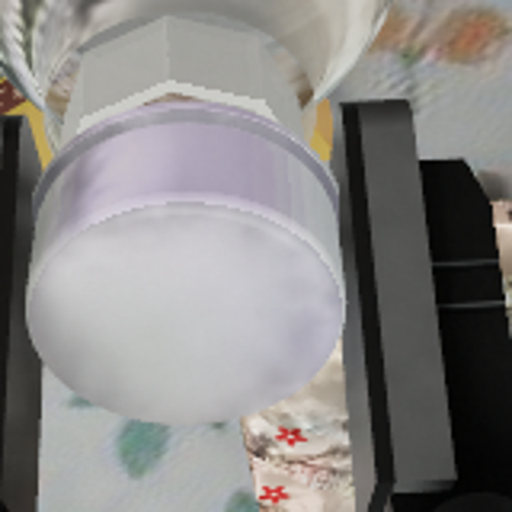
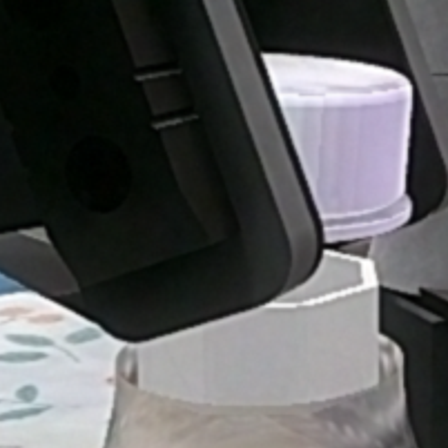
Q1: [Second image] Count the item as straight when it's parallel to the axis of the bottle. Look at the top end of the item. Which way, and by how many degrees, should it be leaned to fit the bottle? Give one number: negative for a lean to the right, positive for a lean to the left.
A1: +3°
